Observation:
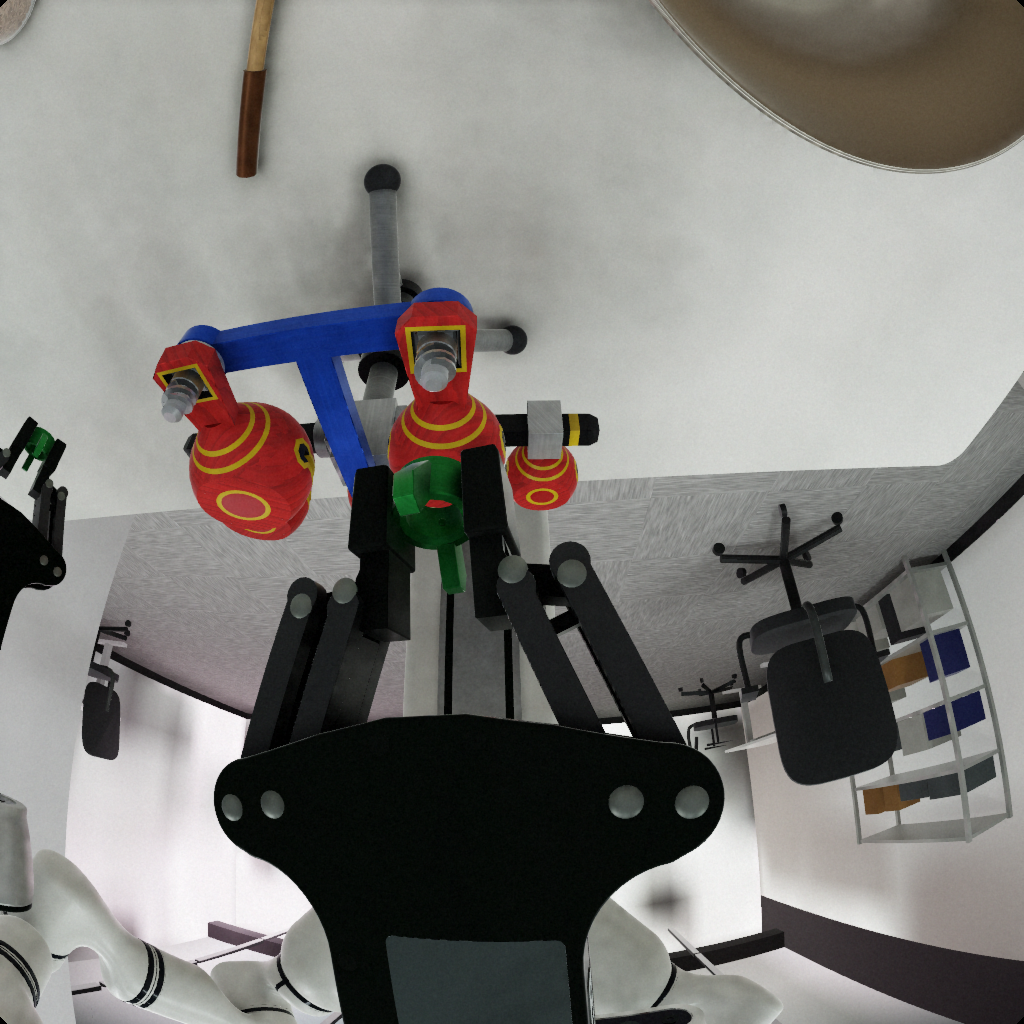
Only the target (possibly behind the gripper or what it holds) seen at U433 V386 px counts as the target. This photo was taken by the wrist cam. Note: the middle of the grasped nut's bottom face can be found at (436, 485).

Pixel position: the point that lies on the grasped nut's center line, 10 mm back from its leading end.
(434, 519)

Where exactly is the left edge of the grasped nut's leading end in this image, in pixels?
(395, 482)

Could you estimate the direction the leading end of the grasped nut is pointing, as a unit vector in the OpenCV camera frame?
[-0.06, -0.74, 0.67]

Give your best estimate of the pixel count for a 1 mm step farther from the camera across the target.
2.9

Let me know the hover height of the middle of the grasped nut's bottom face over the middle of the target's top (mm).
29.0

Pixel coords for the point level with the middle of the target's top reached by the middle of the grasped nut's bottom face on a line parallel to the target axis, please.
(444, 393)

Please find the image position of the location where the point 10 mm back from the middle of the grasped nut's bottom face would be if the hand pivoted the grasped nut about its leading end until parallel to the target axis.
(433, 524)

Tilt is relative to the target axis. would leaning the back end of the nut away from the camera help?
yes

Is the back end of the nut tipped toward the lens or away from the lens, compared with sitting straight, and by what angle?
Toward the lens, 9°

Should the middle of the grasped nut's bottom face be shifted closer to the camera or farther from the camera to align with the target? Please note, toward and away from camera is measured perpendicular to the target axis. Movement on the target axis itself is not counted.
Closer

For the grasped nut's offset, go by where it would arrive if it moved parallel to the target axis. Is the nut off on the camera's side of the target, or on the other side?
the other side
